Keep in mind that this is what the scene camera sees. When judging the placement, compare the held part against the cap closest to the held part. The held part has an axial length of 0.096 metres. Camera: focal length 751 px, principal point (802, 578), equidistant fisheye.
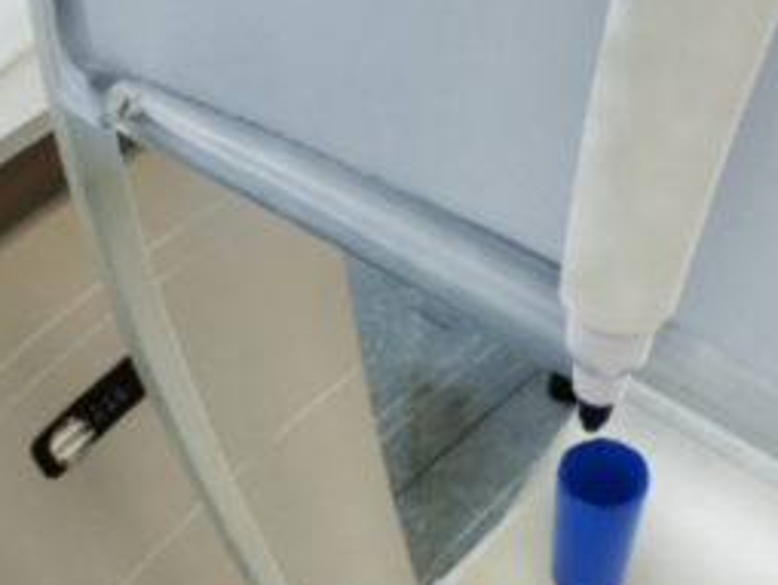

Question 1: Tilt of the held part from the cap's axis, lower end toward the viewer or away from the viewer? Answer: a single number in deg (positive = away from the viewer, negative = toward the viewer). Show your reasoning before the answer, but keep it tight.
Lower end at (590, 429)
30 mm back along its center line: (637, 210)
If it were straight, that would be at (625, 200)
The difference has a component of 8.2 px toward the viewer
At about 6.3 px/mm, that's 8.2 / 6.3 = 1.3 mm
Its top leans asin(1.3 / 30) = 2° that way, so its lower end points away from the viewer
Answer: 2
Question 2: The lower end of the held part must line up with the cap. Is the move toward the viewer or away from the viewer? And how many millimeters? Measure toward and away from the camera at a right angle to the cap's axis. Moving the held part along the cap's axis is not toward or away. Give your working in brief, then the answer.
Lower end at (590, 429), cap at (603, 473)
Gap along the axis ≈ 2.0 mm
Pushed straight in, it lands at (589, 440)
Its miss has a component of 30.5 px away from the viewer
Scale that way ≈ 6.98 px/mm
Offset = 30.5 / 6.98 = 4.4 mm
Answer: 4.4 mm toward
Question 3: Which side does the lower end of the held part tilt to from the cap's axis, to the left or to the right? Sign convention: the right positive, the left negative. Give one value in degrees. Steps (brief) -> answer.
Lower end at (590, 429)
30 mm back along its center line: (637, 210)
If it were straight, that would be at (625, 200)
The difference has a component of 14.0 px to the right
At about 12.01 px/mm, that's 14.0 / 12.01 = 1.2 mm
Its top leans asin(1.2 / 30) = 2° that way, so its lower end points to the left
Answer: -2
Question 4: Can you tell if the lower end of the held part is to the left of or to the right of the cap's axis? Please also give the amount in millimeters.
2.0 mm left
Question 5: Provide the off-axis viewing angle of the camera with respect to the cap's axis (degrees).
37
